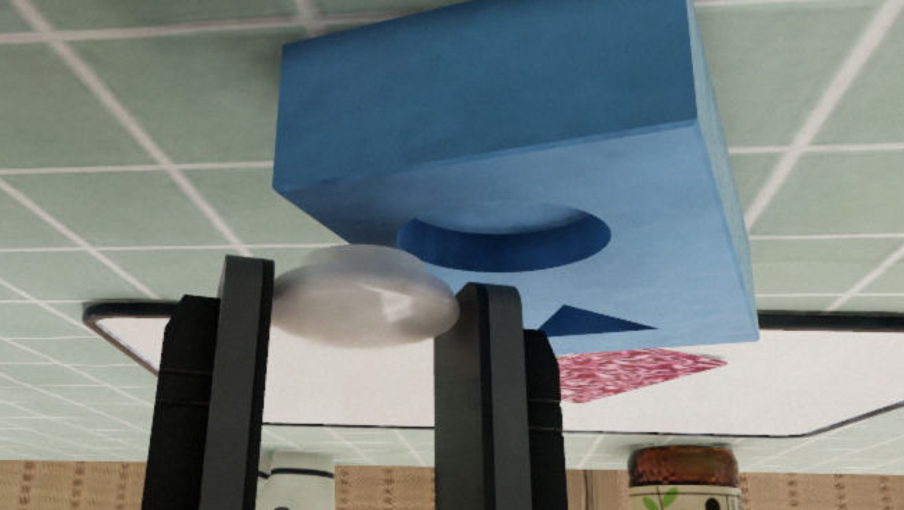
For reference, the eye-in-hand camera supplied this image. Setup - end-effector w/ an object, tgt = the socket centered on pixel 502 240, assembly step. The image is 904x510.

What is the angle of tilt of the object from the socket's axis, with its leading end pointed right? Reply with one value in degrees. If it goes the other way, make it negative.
-1
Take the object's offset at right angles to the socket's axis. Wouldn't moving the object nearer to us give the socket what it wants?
No
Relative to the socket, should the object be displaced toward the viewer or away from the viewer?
Away from the viewer
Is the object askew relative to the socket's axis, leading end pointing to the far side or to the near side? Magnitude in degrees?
Far side, 3°
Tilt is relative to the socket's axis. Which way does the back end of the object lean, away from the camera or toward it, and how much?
Toward the camera, 3 degrees.
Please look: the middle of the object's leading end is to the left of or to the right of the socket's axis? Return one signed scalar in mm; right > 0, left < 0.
-21.6
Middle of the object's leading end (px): (361, 267)
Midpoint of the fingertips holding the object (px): (360, 332)
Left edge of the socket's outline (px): (396, 239)
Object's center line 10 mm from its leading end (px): (359, 330)
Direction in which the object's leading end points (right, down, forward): [0.02, -0.92, 0.38]
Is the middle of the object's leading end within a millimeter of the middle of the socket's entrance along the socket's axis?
No
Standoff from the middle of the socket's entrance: 5.4 mm
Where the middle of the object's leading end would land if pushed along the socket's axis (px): (363, 234)
